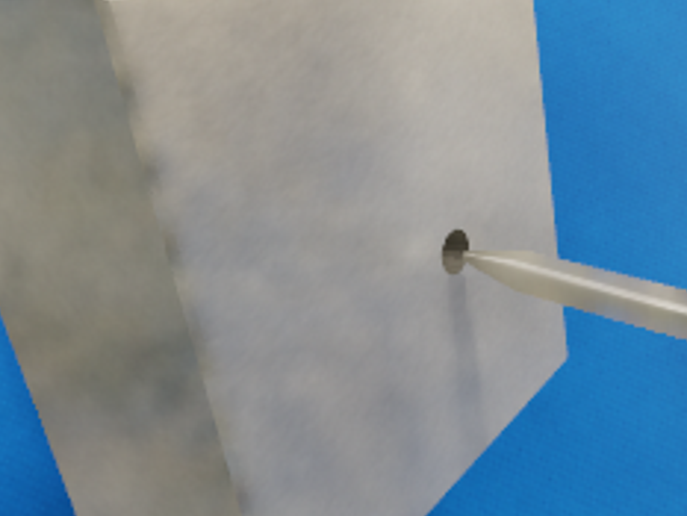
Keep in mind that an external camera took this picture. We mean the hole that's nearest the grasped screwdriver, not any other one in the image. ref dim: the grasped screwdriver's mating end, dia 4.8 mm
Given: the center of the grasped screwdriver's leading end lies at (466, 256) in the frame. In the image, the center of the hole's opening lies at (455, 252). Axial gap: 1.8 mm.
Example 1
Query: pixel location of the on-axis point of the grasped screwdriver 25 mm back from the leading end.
(641, 304)

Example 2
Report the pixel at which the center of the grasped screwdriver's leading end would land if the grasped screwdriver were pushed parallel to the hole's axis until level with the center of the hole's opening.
(453, 254)

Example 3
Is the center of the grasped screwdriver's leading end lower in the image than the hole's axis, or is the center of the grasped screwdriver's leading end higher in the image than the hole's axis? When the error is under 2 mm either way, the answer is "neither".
neither

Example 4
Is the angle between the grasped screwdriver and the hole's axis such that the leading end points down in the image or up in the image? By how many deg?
up, 5.1 degrees

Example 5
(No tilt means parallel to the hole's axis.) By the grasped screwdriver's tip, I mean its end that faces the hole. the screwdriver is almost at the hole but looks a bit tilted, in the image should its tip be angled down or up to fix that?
its tip should be angled down.

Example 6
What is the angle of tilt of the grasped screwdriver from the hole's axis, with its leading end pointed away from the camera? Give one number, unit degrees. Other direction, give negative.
9.3

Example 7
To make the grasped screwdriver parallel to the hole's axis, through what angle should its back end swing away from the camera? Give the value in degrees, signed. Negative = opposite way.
9.3
